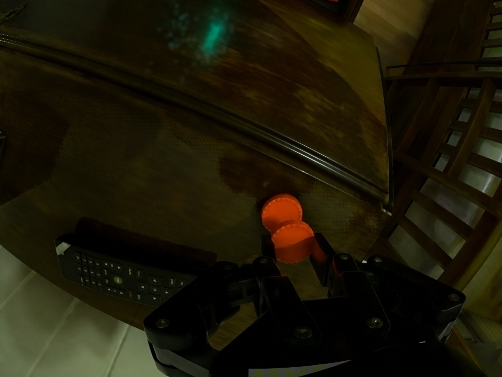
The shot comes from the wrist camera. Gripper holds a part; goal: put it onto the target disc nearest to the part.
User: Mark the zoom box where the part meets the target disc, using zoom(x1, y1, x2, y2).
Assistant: zoom(250, 180, 370, 300)
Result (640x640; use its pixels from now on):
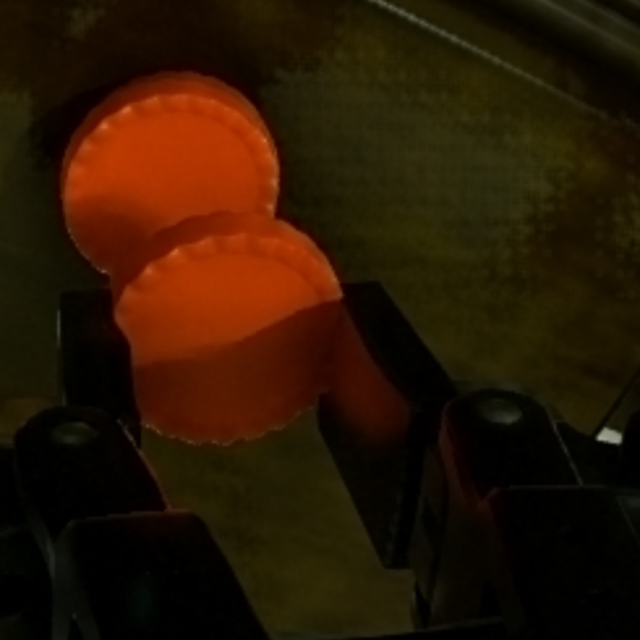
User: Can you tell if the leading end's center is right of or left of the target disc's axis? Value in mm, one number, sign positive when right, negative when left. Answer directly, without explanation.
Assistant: 1.6
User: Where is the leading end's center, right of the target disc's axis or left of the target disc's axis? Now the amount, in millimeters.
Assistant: 1.6 mm right
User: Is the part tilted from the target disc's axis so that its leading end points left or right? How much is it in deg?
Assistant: 1 degree right
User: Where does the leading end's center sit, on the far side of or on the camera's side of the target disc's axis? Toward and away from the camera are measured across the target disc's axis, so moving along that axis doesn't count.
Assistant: Far side
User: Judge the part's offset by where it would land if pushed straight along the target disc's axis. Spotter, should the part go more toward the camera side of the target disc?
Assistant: Yes
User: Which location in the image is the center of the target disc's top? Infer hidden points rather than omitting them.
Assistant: (172, 197)
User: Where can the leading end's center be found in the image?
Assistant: (219, 317)
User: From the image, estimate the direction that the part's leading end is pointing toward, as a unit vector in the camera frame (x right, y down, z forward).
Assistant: [0.00, -0.35, 0.94]
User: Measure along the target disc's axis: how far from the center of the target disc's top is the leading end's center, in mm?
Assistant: 25.1 mm
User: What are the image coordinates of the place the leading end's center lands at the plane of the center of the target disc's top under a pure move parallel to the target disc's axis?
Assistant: (193, 229)
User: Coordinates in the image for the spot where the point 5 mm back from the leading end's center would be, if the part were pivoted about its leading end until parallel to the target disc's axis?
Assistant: (226, 337)
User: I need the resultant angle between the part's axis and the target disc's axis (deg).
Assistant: 1
